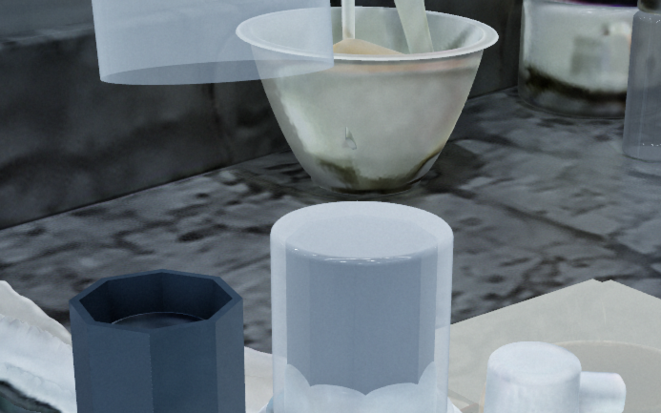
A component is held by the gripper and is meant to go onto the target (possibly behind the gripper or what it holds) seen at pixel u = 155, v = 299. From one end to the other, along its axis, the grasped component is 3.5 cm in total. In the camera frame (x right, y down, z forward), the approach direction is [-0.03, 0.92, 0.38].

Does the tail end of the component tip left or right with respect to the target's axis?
left
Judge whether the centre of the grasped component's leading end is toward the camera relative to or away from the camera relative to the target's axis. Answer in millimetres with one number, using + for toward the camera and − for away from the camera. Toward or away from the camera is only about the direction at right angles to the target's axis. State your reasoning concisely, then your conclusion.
Bottom at (218, 71), target at (155, 299)
Gap along the axis ≈ 37.4 mm
Pushed straight on, it lands at (226, 325)
Its miss has a component of 28.3 px toward the camera
Scale that way ≈ 2.59 px/mm
Offset = 28.3 / 2.59 = 10.9 mm
So: 10.9
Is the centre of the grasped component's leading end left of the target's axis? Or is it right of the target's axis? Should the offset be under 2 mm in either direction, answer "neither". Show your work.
Bottom at (218, 71), target at (155, 299)
Gap along the axis ≈ 37.4 mm
Pushed straight on, it lands at (226, 325)
Its miss has a component of 69.0 px right
Scale that way ≈ 6.83 px/mm
Offset = 69.0 / 6.83 = 10.1 mm
So: right
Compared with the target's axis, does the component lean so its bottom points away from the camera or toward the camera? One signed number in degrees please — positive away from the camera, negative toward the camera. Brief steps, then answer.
If it were straight, the component would be seen about 77° from end-on
It's seen about 85° from end-on
Its tail end leans 85 - 77 = 8° away from the camera, so its bottom points toward the camera
So: -8
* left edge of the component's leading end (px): (100, 78)
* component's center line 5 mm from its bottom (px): (215, 33)
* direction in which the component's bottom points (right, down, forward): [0.05, 0.96, 0.26]
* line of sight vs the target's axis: 68 degrees
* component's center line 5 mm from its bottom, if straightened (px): (217, 34)
